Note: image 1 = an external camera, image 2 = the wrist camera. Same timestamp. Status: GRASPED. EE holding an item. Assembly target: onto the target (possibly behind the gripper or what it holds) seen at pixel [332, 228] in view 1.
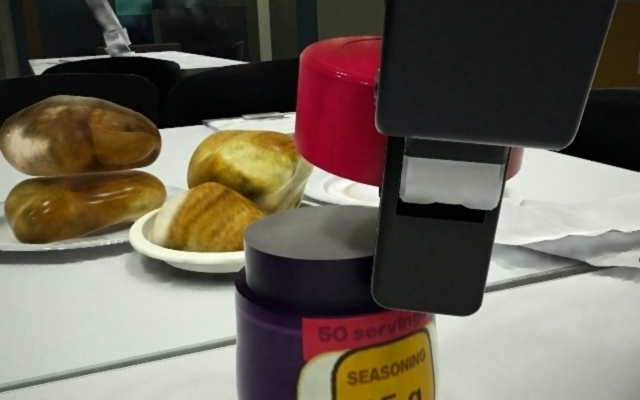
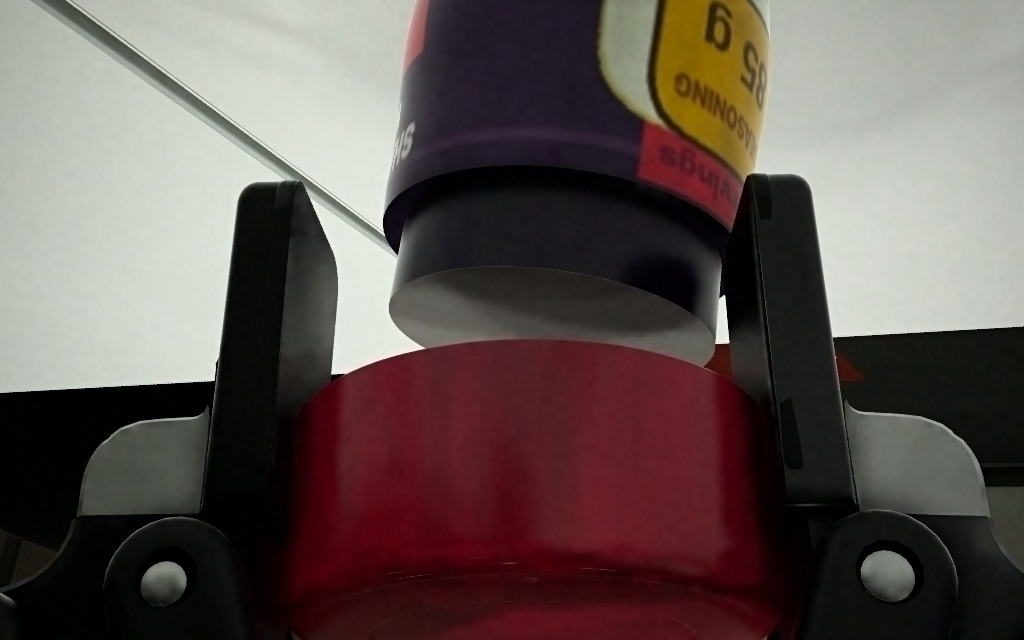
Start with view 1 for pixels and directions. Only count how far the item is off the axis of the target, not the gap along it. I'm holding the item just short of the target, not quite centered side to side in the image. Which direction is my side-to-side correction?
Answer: Leftward.

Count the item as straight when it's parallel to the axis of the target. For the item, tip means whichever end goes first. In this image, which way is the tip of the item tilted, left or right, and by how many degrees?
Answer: Left, 6 degrees

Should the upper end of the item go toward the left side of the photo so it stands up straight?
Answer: Yes

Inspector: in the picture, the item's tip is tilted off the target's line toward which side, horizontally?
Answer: Left

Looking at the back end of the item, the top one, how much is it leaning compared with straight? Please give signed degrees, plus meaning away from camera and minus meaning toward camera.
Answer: -8°

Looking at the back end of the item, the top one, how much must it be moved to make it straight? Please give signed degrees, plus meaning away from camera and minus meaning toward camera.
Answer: +8°

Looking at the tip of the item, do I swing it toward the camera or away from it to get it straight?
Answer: Toward

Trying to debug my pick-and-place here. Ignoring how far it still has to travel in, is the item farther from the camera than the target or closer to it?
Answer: Closer

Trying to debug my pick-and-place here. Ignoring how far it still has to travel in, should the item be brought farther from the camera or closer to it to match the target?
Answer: Farther

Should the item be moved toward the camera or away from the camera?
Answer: away from the camera
